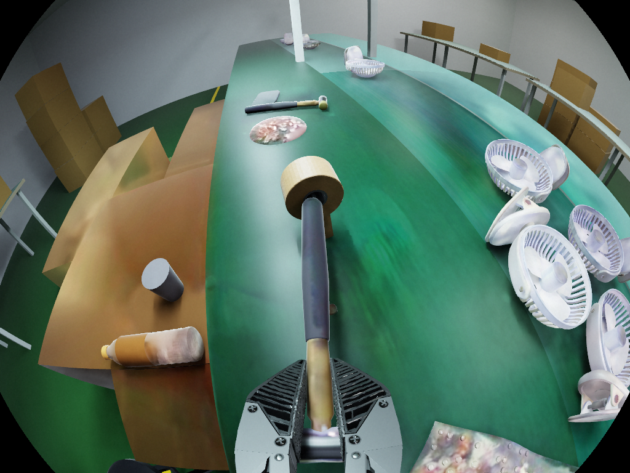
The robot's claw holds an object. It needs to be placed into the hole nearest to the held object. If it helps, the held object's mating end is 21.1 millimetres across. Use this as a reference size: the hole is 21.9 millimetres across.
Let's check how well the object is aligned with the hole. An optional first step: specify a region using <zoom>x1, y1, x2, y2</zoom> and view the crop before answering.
<zoom>260, 170, 360, 270</zoom>
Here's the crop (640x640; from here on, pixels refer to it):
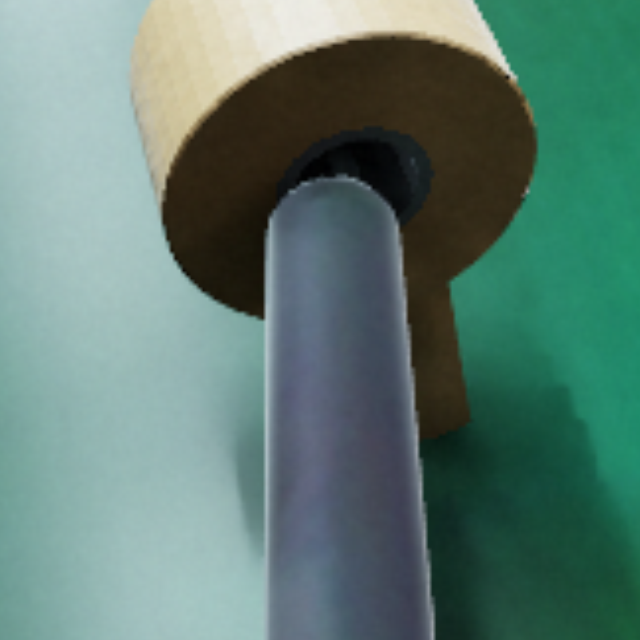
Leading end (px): [332, 218]
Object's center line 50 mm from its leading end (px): [340, 437]
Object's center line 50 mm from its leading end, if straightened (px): [416, 450]

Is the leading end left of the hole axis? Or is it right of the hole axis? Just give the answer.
Left

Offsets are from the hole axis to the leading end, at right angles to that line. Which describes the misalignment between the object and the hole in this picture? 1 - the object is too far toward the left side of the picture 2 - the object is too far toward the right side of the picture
1

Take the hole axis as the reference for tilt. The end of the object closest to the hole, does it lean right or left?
It leans right.

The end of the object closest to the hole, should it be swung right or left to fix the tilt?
It should be swung left.

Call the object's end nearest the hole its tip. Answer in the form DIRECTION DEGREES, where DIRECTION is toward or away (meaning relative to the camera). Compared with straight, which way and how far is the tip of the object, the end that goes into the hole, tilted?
away 9

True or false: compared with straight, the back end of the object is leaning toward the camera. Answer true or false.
true
